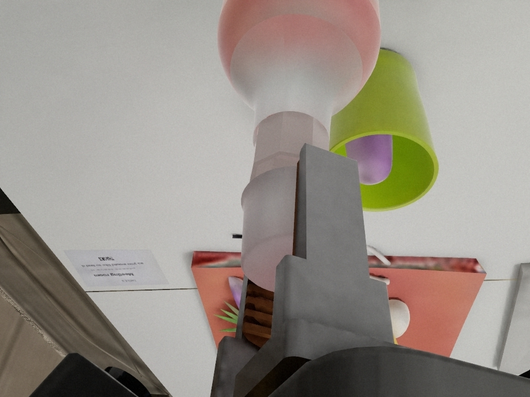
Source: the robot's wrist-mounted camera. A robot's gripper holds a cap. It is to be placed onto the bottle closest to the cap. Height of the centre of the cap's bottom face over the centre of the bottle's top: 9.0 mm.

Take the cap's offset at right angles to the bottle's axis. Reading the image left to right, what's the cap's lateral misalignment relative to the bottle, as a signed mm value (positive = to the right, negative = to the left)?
+3 mm
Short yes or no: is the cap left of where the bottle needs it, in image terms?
No
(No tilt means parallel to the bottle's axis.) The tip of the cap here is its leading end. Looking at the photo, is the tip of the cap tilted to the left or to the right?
To the left.
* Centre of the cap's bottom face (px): (294, 203)
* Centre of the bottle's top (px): (288, 180)
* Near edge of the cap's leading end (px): (297, 165)
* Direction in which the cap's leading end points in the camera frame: [0.02, -0.76, 0.64]
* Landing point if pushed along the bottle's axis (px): (296, 180)
